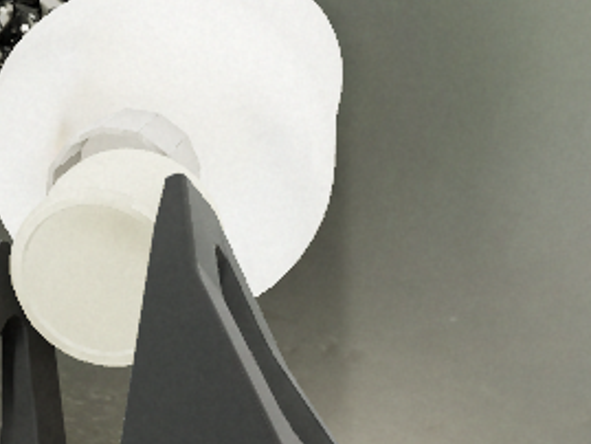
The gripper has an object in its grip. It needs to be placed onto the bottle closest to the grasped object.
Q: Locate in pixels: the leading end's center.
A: [133, 235]
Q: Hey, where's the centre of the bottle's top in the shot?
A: [113, 196]
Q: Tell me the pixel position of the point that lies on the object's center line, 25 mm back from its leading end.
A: [98, 281]
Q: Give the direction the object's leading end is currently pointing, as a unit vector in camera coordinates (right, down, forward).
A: [0.30, -0.23, 0.93]
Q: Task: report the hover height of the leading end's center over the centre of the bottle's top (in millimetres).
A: 4 mm
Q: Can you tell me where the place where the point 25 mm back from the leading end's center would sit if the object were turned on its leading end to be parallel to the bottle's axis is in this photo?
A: [101, 280]
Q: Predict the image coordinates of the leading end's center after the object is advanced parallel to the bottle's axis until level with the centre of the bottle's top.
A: [138, 229]
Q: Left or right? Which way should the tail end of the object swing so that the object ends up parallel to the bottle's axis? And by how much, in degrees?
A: right, 1°
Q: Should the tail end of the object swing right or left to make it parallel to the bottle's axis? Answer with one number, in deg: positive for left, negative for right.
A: -1
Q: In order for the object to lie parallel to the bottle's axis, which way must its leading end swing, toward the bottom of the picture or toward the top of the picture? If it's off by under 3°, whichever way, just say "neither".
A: neither
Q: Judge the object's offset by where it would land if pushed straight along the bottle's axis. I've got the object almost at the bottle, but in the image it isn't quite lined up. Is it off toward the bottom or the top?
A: bottom
